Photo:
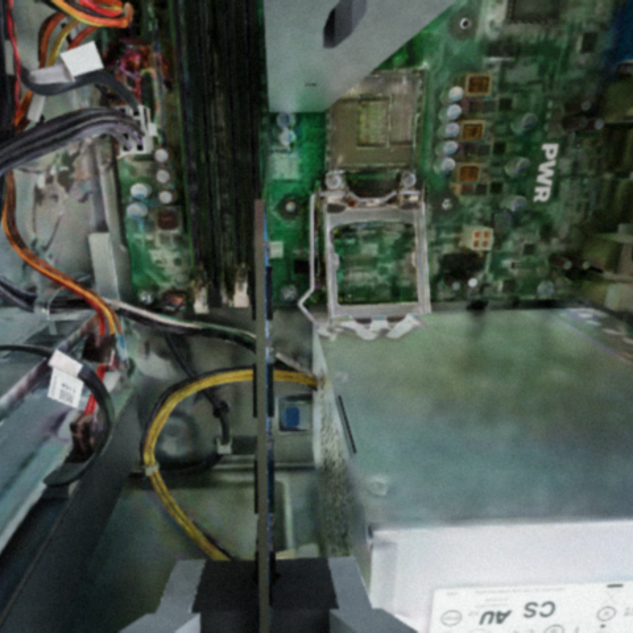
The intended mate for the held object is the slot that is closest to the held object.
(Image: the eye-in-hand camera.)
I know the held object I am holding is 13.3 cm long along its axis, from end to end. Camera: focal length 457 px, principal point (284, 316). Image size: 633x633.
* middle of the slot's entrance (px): (341, 24)
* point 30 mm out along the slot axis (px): (336, 228)
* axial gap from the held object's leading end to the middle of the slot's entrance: 28.5 mm
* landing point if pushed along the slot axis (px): (256, 23)
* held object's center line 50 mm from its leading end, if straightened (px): (269, 470)
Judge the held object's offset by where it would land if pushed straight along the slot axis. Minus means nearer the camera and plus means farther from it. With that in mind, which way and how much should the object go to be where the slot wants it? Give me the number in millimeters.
+1.6 mm
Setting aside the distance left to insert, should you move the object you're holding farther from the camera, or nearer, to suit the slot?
Farther
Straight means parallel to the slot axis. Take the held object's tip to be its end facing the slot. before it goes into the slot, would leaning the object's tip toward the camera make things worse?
no
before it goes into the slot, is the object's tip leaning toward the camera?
no
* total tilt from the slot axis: 19°
